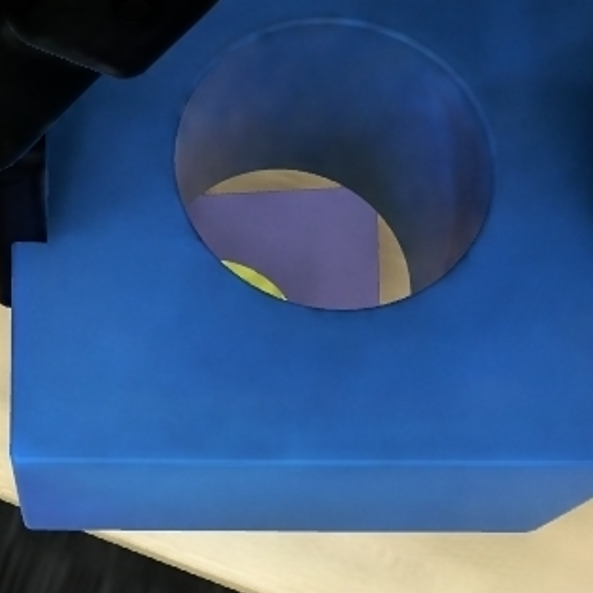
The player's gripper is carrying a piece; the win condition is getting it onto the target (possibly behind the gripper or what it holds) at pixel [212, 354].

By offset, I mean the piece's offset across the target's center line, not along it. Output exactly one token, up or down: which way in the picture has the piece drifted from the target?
up

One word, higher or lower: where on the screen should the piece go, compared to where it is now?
lower

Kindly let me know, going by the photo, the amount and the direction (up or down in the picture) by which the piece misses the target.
Up, 11 mm

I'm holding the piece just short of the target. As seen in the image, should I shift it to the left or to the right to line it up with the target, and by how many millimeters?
To the left, 11 mm

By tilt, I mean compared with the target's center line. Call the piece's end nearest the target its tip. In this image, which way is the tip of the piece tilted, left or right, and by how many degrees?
Left, 7 degrees

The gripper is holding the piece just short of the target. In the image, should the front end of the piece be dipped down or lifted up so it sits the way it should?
up

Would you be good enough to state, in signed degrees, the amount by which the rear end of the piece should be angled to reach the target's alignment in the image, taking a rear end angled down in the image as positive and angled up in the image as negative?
+20°

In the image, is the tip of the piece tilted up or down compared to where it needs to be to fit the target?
down
